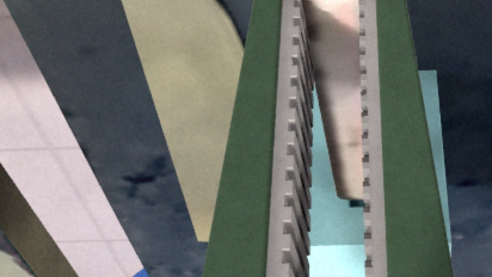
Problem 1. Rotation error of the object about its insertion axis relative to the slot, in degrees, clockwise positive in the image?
-3
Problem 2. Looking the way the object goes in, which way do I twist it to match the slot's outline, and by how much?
Clockwise, 3°
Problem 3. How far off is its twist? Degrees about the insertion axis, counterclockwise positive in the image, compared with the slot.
+3
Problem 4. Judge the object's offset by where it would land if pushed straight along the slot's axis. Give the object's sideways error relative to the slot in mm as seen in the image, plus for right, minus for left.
-3 mm
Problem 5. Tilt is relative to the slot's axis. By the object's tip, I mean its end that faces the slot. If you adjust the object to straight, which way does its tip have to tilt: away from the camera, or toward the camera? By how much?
Toward the camera, 8 degrees
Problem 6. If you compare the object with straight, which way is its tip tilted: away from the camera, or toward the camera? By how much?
Away from the camera, 8 degrees
